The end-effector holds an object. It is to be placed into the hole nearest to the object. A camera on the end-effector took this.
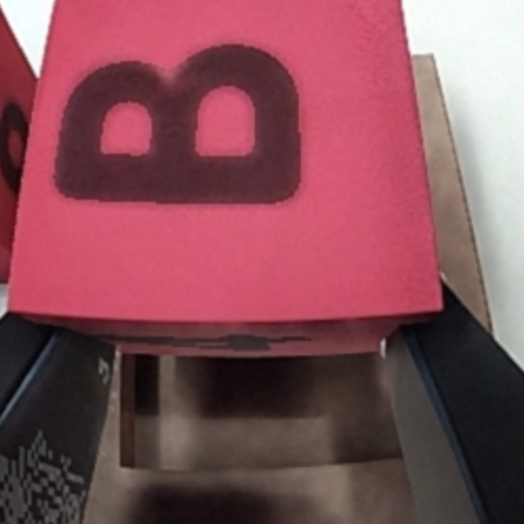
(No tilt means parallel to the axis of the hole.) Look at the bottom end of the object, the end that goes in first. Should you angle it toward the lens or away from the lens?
toward
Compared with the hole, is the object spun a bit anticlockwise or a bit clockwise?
clockwise
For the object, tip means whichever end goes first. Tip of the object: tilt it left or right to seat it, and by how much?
Left by 1.7°
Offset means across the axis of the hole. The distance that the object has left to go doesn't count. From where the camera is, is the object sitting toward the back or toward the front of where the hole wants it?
back
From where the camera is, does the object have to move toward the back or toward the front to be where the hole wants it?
front
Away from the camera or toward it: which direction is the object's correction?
Toward the camera.
